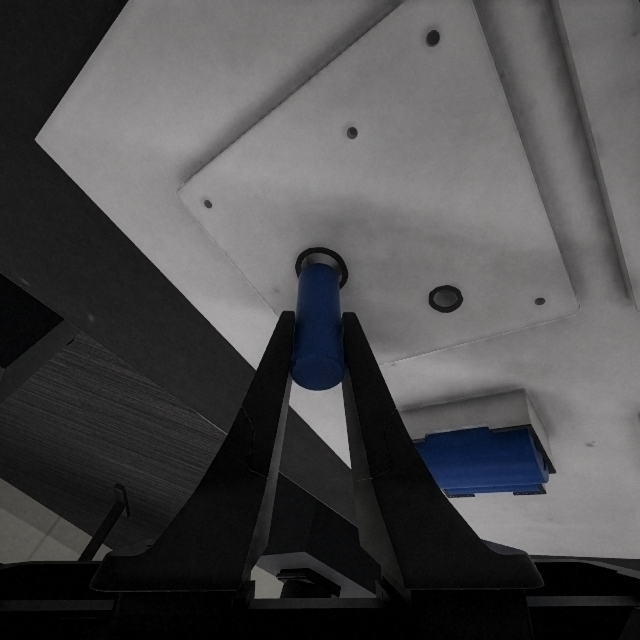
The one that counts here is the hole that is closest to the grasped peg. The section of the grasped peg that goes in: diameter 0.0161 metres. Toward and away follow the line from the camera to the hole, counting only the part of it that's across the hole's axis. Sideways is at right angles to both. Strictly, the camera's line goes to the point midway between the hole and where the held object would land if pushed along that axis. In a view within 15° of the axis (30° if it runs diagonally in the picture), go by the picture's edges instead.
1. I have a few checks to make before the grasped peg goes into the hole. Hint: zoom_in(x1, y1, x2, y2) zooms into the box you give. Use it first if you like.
zoom_in(220, 220, 420, 420)
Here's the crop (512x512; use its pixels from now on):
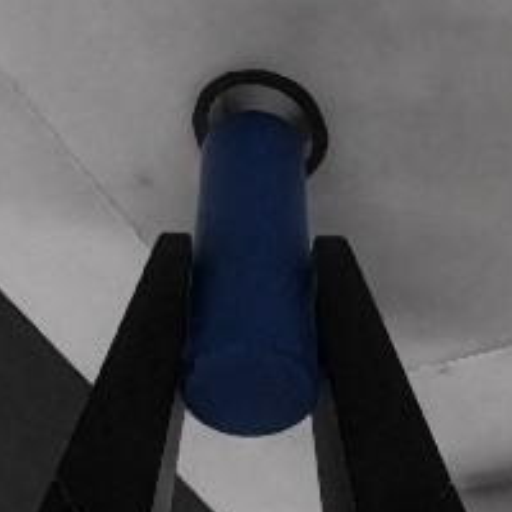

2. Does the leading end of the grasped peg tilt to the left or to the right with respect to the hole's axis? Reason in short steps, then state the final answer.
Leading end at [252, 153]
30 mm back along its center line: [251, 281]
If it were straight, that would be at [195, 279]
The difference has a component of 52.2 px to the right
At about 7.6 px/mm, that's 52.2 / 7.6 = 6.9 mm
Its rear end leans asin(6.9 / 30) = 13° that way, so its leading end points to the left
So: left

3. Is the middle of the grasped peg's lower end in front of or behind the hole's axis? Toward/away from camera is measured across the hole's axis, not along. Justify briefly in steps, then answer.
Leading end at [252, 153], hole at [259, 132]
Gap along the axis ≈ 3.3 mm
Pushed straight in, it lands at [258, 141]
Its miss has a component of 8.5 px away from the viewer
Scale that way ≈ 5.15 px/mm
Offset = 8.5 / 5.15 = 1.7 mm
So: behind

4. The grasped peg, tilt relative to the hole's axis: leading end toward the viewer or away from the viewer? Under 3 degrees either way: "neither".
away
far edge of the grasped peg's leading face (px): [235, 192]
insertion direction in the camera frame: [0.25, -0.63, 0.73]
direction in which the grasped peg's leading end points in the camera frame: [0.00, -0.64, 0.77]
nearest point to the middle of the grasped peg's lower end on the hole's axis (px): [253, 144]
